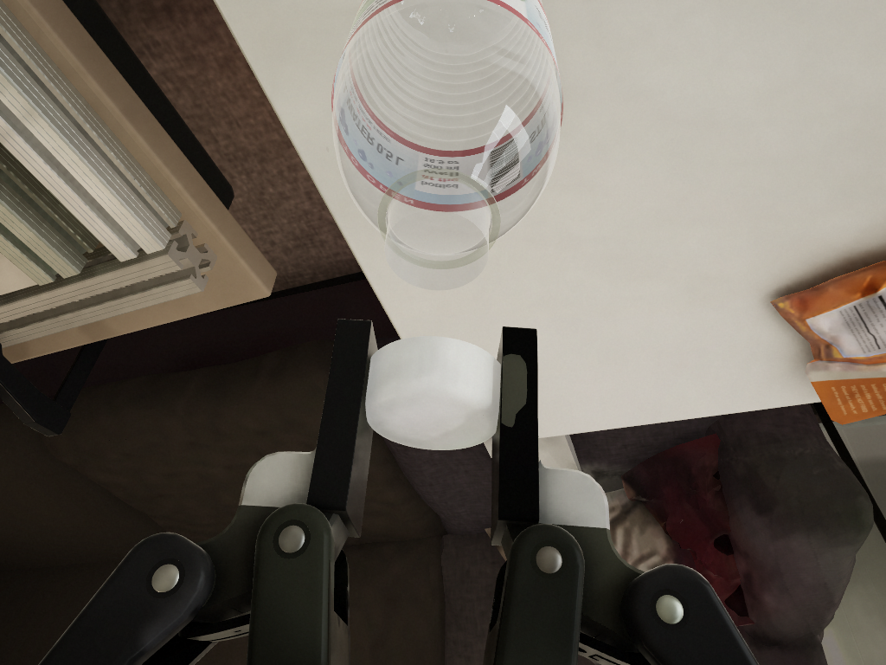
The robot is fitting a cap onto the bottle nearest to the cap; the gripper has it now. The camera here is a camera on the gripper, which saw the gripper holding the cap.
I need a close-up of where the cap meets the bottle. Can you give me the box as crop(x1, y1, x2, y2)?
crop(240, 130, 620, 510)
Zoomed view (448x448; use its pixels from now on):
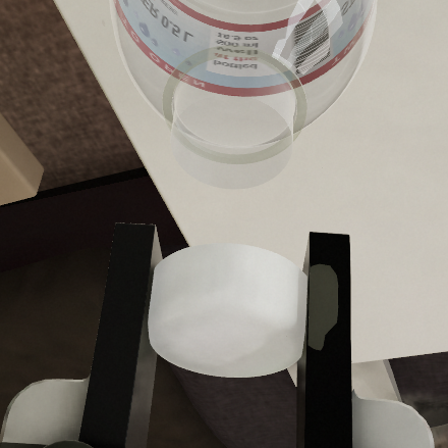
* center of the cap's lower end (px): (231, 287)
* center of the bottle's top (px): (231, 145)
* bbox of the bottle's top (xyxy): [169, 94, 292, 189]
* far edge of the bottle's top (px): (228, 189)
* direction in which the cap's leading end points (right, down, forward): [0.07, -0.82, 0.57]
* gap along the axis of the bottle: 21.6 mm
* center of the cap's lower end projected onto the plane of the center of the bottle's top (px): (237, 200)
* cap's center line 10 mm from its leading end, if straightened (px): (228, 334)

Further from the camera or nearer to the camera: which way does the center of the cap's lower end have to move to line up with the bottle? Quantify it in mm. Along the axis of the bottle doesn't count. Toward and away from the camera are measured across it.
14.0 mm nearer

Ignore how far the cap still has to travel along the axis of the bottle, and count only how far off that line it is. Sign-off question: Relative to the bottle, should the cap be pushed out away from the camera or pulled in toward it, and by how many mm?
In toward the camera, 14.0 mm

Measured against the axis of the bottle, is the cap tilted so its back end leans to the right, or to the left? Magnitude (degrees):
1 degree left

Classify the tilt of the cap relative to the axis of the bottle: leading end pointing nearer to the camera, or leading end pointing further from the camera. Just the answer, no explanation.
nearer

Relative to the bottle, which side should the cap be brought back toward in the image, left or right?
Left

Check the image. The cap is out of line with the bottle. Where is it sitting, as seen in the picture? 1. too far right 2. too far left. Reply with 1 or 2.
1
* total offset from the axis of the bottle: 14.1 mm
